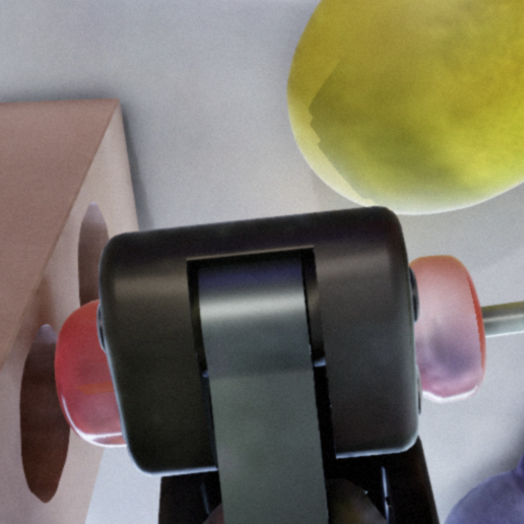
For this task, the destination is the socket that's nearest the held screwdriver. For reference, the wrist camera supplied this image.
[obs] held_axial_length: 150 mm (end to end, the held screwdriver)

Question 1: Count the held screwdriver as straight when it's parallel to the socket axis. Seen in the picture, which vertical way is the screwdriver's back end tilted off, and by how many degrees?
Up, 6°
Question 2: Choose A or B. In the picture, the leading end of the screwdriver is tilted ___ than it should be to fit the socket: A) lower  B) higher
A
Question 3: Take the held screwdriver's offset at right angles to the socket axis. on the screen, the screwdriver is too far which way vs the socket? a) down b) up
b
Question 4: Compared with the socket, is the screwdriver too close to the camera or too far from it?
Too far
